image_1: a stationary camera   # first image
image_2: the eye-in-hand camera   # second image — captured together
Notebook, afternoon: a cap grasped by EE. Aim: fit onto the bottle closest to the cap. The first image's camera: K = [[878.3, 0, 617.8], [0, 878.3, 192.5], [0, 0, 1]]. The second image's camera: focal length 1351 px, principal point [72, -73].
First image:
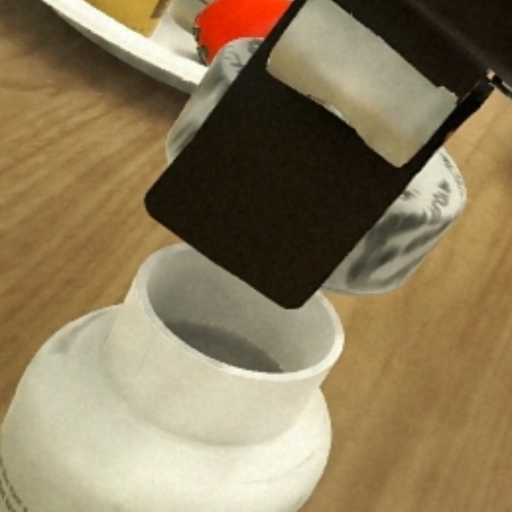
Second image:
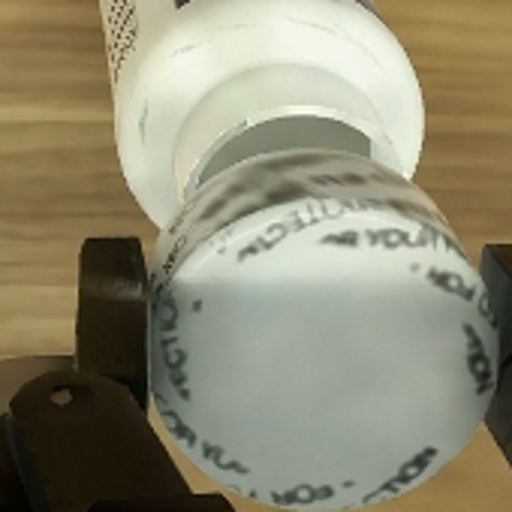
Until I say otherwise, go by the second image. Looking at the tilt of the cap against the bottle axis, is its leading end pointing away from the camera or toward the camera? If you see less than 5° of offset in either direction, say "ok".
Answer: Away
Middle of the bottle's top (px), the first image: [246, 306]
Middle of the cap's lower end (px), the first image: [293, 209]
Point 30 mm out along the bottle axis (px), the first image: [336, 145]
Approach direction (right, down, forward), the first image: [-0.54, 0.79, 0.28]
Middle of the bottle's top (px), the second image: [296, 207]
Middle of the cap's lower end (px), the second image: [302, 288]
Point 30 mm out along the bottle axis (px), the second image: [343, 348]
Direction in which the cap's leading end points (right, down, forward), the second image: [0.01, -0.25, 0.97]
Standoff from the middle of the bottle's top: 17 mm
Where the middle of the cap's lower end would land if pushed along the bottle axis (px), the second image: [279, 214]
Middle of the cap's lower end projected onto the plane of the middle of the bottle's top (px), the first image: [245, 296]
